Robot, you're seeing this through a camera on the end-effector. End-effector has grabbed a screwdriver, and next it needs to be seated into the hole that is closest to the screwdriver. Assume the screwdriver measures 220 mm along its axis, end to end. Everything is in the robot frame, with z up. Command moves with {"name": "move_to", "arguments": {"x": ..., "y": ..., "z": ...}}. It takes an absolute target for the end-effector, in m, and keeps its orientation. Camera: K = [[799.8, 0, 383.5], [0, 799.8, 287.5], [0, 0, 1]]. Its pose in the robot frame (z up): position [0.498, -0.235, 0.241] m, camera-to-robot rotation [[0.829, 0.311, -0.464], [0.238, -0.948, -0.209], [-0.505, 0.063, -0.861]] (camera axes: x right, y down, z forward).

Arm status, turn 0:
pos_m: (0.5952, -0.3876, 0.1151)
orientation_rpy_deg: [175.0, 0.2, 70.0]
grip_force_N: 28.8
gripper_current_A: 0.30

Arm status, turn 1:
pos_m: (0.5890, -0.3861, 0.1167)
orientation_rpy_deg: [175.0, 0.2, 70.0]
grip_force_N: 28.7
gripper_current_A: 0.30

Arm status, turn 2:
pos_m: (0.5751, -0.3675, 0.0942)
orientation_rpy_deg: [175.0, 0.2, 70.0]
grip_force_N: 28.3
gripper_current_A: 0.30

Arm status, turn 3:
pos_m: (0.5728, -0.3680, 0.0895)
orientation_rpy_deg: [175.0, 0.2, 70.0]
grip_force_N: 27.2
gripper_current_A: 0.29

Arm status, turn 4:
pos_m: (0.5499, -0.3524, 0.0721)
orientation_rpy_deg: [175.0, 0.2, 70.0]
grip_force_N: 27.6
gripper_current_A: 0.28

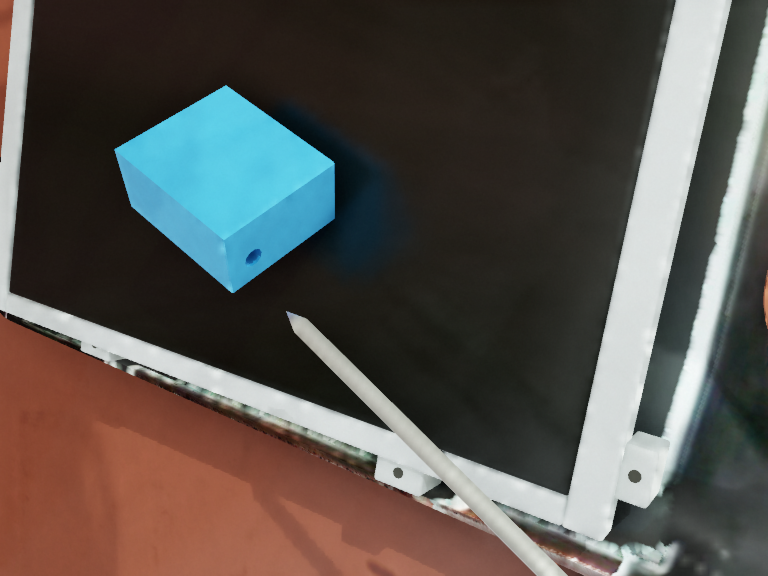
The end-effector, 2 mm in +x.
{"name": "move_to", "arguments": {"x": 0.5519, "y": -0.3524, "z": 0.0721}}

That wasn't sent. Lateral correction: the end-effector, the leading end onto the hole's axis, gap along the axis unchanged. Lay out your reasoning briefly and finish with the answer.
Now at (0.5499, -0.3524, 0.0721)
Move by (0.0007, 0.0025, -0.0065)
x: 0.5499 + 0.0007 = 0.5506
y: -0.3524 + 0.0025 = -0.3499
z: 0.0721 - 0.0065 = 0.0656
So: {"name": "move_to", "arguments": {"x": 0.5506, "y": -0.3499, "z": 0.0656}}
